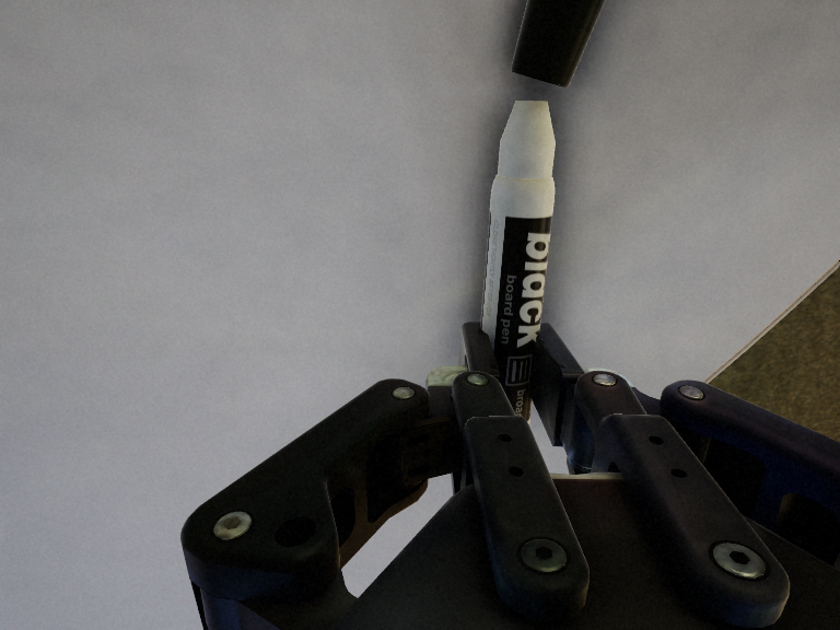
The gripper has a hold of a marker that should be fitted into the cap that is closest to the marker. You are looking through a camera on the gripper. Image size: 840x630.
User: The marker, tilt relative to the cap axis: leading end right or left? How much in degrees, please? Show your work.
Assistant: Leading end at (531, 101)
50 mm back along its center line: (513, 286)
If it were straight, that would be at (473, 275)
The difference has a component of 41.7 px right
At about 3.4 px/mm, that's 41.7 / 3.4 = 12.3 mm
Its back end leans asin(12.3 / 50) = 14° that way, so its leading end points left
=> left, 14 degrees

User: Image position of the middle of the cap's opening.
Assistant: (539, 78)

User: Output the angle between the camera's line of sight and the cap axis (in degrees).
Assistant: 89 degrees

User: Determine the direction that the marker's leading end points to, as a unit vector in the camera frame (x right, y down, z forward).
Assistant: [0.03, -0.93, -0.36]

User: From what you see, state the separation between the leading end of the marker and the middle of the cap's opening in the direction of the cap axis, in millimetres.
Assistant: 5.5 mm

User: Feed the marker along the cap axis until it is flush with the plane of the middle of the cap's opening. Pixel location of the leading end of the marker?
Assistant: (539, 78)
